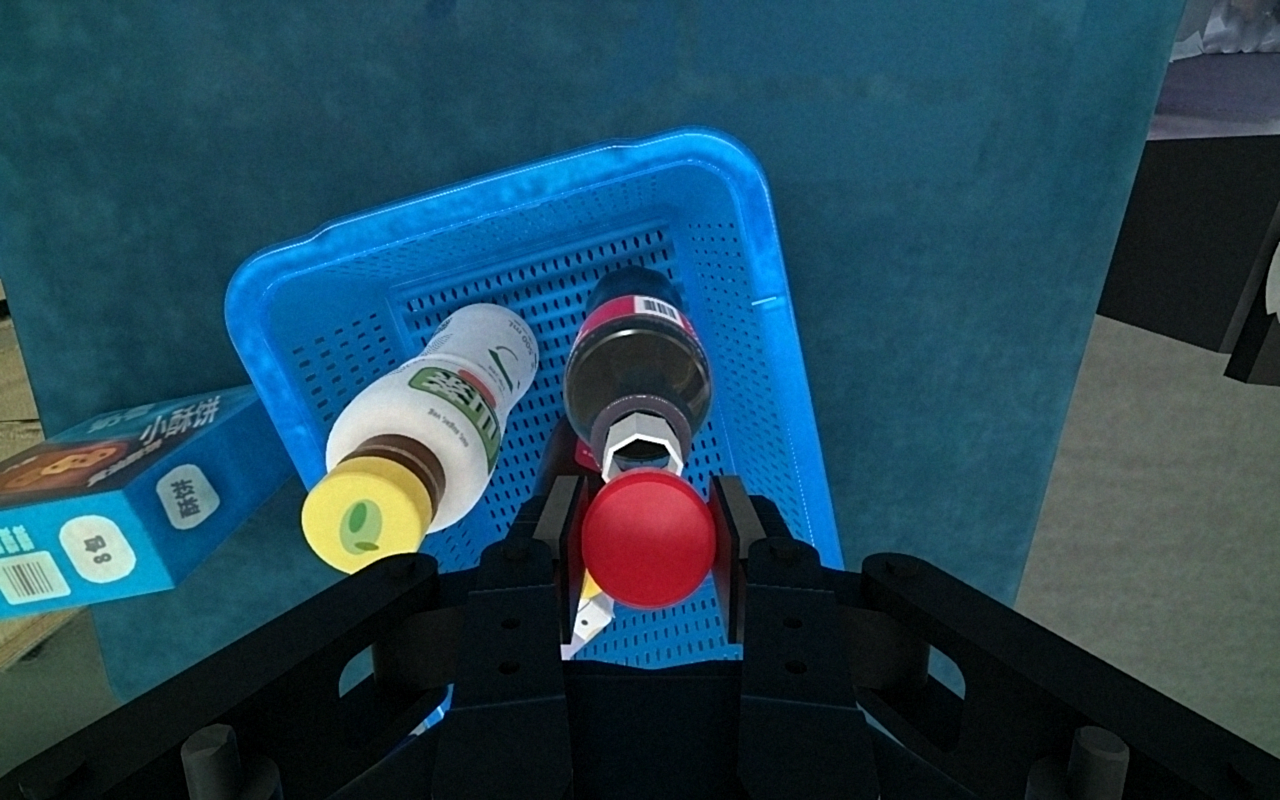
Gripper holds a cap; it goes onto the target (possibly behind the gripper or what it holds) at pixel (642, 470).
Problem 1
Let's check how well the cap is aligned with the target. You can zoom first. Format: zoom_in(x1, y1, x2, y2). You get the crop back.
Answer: zoom_in(510, 430, 810, 730)
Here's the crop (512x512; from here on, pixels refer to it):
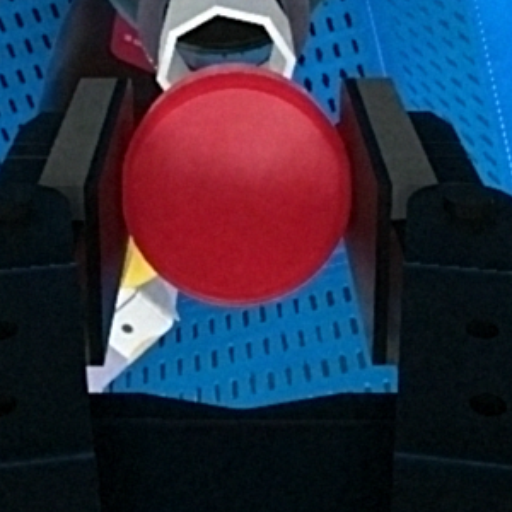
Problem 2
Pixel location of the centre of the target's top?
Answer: [226, 69]
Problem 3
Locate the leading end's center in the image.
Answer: [235, 166]
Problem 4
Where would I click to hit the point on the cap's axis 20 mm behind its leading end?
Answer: [236, 190]
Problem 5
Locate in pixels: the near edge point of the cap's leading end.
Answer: [229, 63]
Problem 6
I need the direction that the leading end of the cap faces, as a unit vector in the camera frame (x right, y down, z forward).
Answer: [0.00, 0.04, 1.00]
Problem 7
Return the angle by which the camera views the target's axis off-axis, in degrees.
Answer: 26 degrees
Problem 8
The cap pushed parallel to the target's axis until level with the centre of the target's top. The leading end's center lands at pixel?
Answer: [228, 55]
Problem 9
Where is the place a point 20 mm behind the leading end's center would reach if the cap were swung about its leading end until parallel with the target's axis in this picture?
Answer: [239, 246]
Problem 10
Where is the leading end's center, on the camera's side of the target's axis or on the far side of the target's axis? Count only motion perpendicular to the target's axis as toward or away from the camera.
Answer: Camera's side
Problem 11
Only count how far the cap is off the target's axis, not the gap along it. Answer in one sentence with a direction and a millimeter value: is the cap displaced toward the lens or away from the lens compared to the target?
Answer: It is displaced 2.7 mm toward the lens.
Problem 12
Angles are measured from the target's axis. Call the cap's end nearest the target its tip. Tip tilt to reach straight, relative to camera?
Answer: 22° toward the camera.
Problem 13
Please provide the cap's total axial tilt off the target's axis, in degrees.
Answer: 22 degrees
